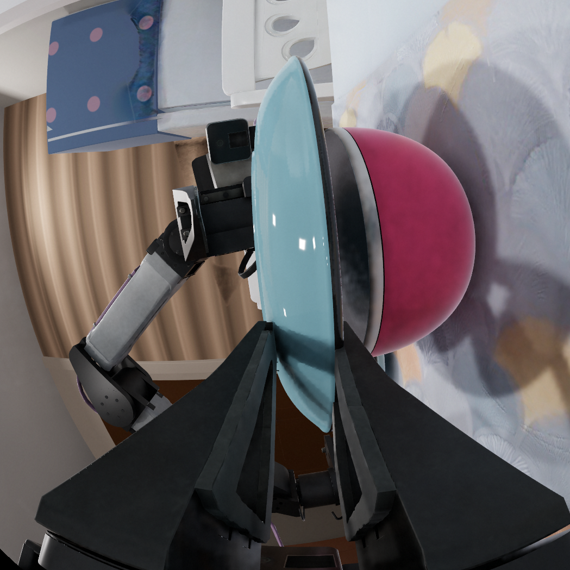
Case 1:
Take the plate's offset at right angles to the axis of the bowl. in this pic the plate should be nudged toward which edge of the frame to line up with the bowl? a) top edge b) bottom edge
b
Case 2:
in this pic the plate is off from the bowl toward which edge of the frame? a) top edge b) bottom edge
a
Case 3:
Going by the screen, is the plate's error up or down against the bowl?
The error is up on the screen.
